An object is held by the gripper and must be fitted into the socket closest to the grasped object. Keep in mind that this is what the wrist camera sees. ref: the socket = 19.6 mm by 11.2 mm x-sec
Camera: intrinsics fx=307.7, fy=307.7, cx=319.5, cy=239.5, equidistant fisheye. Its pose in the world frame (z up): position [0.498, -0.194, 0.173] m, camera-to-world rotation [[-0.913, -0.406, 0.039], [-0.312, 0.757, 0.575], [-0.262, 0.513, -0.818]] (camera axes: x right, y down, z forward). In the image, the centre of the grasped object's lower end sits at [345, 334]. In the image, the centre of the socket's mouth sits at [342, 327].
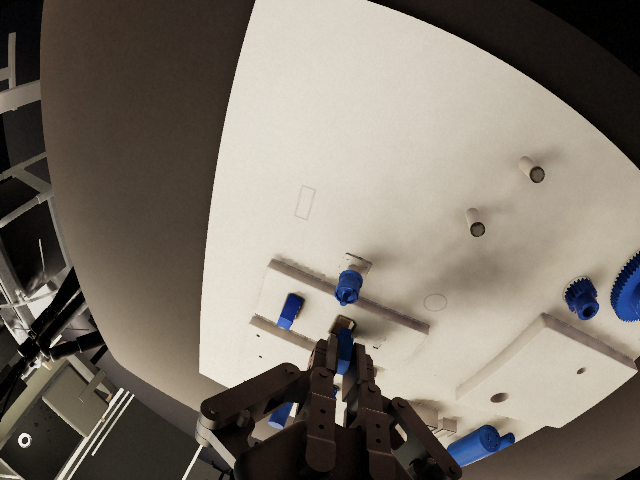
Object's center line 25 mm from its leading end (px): [338, 366]
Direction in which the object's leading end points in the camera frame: [0.21, -0.61, 0.76]
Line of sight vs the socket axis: 48.9°
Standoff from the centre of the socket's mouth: 0.30 cm
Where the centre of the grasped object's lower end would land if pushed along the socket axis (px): [346, 331]
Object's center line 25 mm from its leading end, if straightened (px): [336, 363]

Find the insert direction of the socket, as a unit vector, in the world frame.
[0.00, 0.00, -1.00]

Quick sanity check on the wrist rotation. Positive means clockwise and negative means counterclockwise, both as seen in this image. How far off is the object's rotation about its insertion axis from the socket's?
-13.3°

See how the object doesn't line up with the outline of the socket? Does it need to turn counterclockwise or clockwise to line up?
clockwise

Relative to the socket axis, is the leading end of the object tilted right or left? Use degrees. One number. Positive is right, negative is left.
-3.6

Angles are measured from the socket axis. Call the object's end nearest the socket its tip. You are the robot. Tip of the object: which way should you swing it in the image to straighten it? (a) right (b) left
a

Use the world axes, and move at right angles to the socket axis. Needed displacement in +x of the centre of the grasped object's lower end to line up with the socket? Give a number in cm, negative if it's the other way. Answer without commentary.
0.34

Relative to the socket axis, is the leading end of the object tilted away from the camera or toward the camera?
Toward

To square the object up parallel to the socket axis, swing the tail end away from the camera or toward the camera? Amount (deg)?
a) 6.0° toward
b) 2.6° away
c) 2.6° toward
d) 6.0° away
a

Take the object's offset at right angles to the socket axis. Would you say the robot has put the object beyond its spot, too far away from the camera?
Yes

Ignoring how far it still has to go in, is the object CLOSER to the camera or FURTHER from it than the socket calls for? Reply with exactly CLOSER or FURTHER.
FURTHER

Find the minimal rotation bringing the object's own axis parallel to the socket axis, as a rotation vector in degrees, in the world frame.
[5, 5, 0]

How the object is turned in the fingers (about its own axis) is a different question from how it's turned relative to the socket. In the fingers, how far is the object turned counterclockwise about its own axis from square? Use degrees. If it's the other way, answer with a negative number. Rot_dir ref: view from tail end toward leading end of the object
13.7
